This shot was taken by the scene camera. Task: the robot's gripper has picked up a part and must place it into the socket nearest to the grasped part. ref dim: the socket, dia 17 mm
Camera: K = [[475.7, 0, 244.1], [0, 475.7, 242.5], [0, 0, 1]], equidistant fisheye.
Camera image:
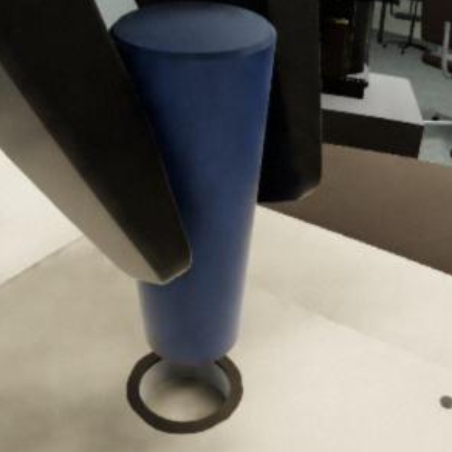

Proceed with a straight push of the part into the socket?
Not yet. Swing the part's tail end 12.3° away from the viewer, pivoting on its lower end. Shift the part 1.8 mm to the left and 0.6 mm away from the viewer. Then push it straight in.
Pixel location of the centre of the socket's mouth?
(184, 384)
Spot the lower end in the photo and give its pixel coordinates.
(191, 325)
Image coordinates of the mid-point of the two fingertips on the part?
(232, 226)
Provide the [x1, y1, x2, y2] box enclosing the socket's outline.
[139, 351, 230, 421]
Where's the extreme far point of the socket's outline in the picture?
(183, 351)
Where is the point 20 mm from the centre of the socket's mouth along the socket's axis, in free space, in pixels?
(179, 304)
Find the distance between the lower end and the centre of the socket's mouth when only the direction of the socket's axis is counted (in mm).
15.8 mm
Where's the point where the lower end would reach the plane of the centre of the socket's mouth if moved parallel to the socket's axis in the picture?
(194, 386)
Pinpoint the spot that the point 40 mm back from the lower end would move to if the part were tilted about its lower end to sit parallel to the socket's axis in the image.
(187, 77)
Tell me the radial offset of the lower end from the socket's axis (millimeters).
1.9 mm
